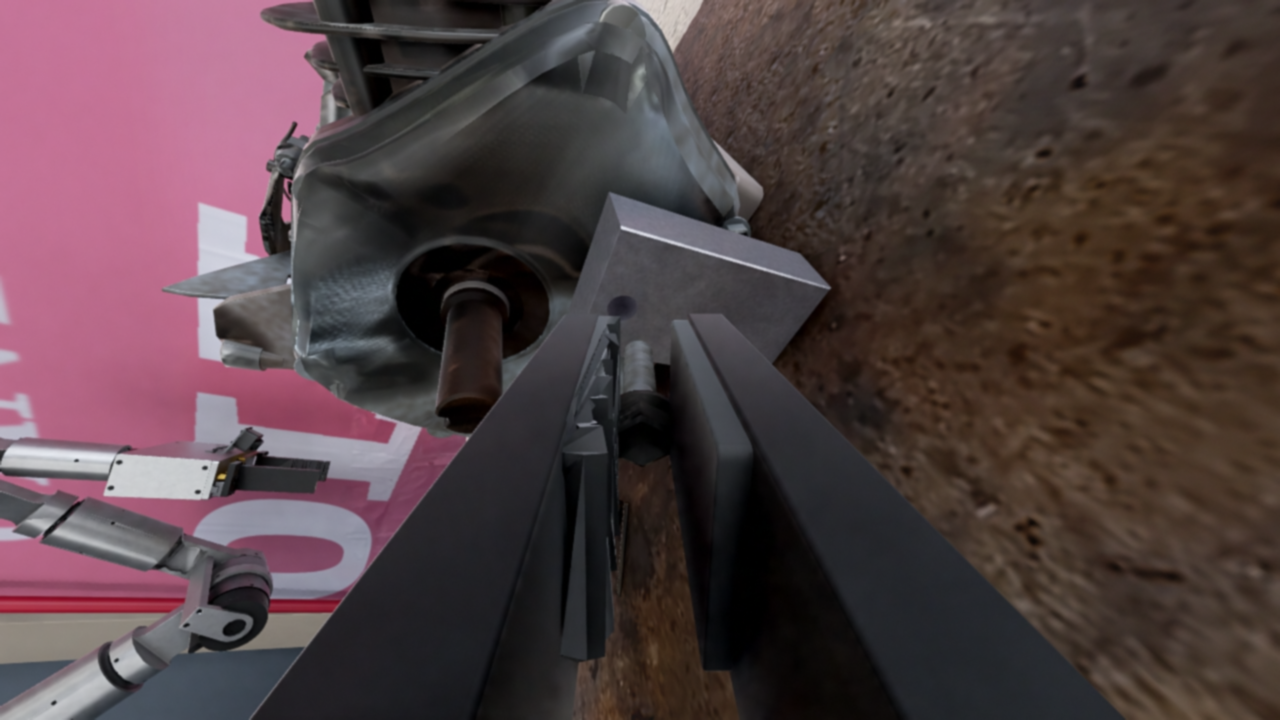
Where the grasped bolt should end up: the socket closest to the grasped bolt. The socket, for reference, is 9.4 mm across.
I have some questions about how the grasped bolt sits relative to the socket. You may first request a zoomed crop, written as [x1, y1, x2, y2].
[490, 230, 730, 470]
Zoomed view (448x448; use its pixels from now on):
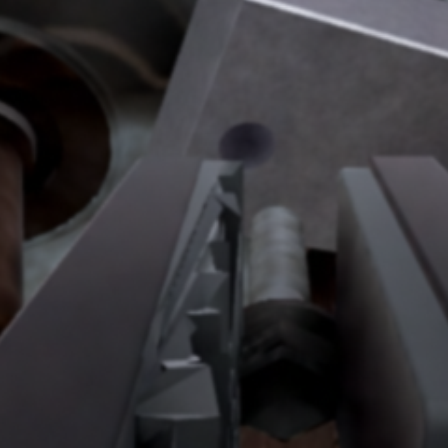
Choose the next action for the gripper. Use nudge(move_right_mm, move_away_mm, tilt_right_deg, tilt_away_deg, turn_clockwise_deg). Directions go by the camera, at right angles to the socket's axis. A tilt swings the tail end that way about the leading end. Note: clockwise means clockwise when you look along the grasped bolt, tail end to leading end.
nudge(-0.9, 0.1, 6, 17, 0)
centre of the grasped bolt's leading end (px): (276, 230)
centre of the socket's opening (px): (247, 146)
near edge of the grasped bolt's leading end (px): (270, 207)
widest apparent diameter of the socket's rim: 59 px
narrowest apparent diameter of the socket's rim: 47 px
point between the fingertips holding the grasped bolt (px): (286, 292)
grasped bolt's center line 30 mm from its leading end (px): (281, 357)
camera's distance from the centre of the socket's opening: 13.0 cm
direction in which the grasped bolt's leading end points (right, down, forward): [-0.02, -0.48, 0.88]
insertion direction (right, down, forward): [-0.19, -0.68, 0.71]
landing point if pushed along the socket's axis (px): (252, 144)
